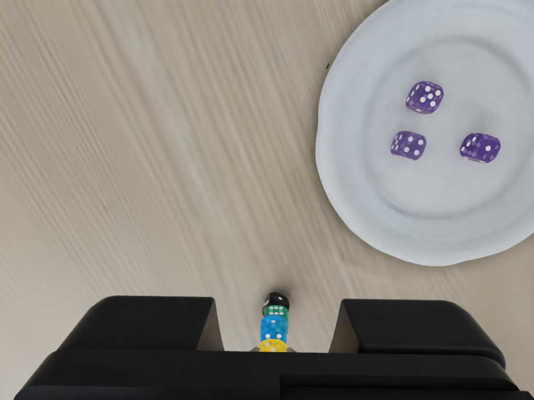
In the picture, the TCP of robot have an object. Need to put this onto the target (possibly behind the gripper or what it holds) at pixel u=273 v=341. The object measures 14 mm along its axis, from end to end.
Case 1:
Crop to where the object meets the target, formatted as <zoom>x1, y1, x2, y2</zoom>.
<zoom>220, 300, 320, 400</zoom>
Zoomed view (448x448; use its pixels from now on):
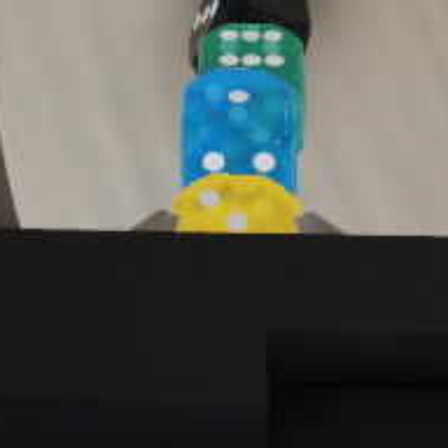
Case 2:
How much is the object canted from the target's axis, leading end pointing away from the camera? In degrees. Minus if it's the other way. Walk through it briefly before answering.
If it were straight, the object would be seen about 37° from end-on
It's seen about 50° from end-on
Its rear end leans 50 - 37 = 13° away from the camera, so its leading end points toward the camera
Answer: -13
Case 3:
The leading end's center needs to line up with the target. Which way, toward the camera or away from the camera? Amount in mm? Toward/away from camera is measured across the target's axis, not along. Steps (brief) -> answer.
Leading end at x=235, y=213, target at x=239, y=184
Gap along the axis ≈ 7.4 mm
Pushed straight on, it lands at x=234, y=171
Its miss has a component of 13.4 px toward the camera
Scale that way ≈ 7.51 px/mm
Offset = 13.4 / 7.51 = 1.8 mm
Answer: away, 1.8 mm
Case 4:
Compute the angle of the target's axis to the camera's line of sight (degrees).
36 degrees
